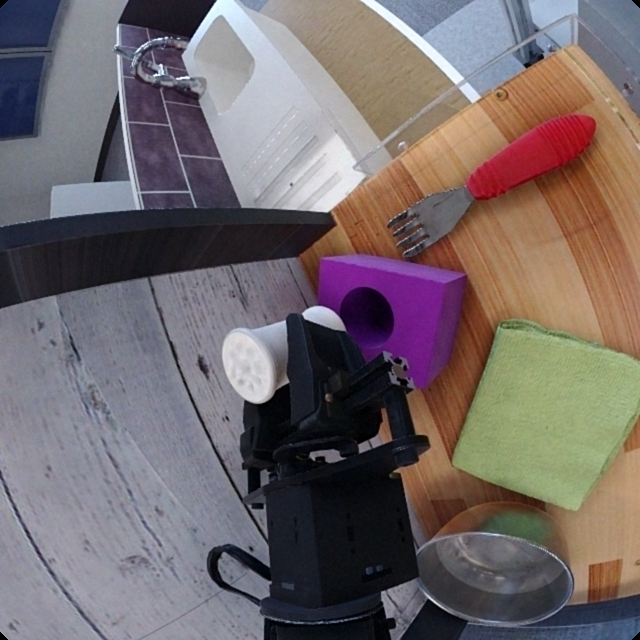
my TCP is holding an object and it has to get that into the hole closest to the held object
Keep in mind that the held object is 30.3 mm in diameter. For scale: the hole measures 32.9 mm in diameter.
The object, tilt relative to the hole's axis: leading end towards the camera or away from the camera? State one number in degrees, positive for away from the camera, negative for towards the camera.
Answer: 4

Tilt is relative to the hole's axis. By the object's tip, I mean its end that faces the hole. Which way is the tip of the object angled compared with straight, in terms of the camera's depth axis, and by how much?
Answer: Away from the camera, 4°

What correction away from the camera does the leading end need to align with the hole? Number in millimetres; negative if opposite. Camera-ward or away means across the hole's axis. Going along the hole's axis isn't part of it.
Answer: -14

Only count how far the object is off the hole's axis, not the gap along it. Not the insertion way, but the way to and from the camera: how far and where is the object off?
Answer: 14 mm too far from the camera

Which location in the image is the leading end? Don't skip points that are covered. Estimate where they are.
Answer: (322, 335)

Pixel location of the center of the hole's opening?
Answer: (365, 318)

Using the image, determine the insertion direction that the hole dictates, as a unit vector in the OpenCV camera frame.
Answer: [0.64, -0.22, 0.74]

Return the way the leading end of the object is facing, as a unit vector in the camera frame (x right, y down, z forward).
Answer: [0.59, -0.20, 0.78]

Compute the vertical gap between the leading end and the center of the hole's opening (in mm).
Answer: 20 mm

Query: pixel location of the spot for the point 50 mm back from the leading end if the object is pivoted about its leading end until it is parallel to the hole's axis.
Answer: (241, 367)

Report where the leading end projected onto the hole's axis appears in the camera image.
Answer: (343, 327)

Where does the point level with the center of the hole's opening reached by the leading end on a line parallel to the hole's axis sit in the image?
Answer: (345, 326)
